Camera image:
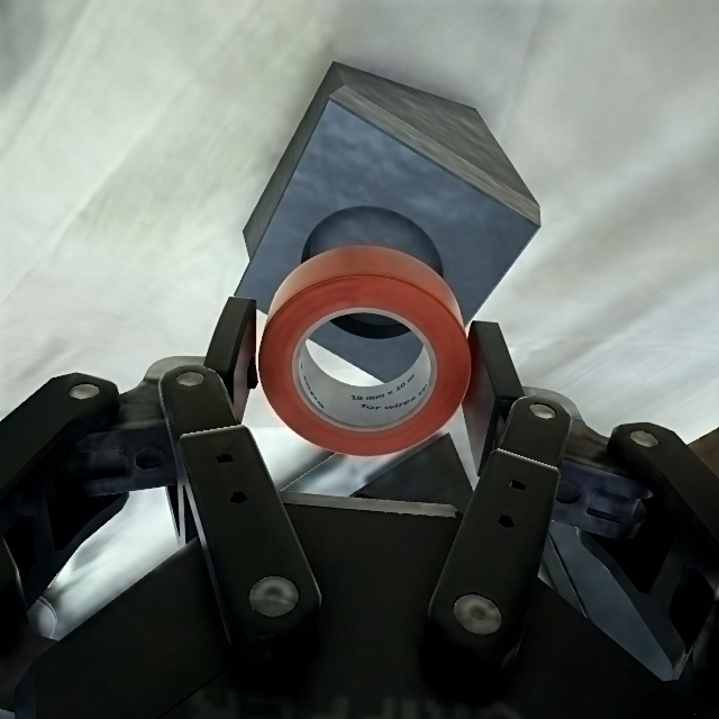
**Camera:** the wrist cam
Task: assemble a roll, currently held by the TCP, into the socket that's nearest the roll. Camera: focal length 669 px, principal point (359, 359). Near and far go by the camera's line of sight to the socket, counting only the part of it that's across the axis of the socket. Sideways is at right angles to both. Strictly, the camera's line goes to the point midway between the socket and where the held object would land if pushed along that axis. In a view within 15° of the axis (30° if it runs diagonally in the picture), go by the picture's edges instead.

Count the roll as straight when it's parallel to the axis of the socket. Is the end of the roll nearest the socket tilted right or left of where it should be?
left

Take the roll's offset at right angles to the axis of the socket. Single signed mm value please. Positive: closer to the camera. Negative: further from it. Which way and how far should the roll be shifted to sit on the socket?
-17.3

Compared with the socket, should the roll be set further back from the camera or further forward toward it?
Further back

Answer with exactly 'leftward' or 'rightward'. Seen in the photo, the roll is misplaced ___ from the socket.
rightward

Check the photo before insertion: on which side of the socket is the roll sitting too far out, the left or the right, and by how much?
The right, 6.2 mm

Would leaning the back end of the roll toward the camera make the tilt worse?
Yes

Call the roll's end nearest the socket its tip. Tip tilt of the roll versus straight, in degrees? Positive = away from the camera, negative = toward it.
+5°
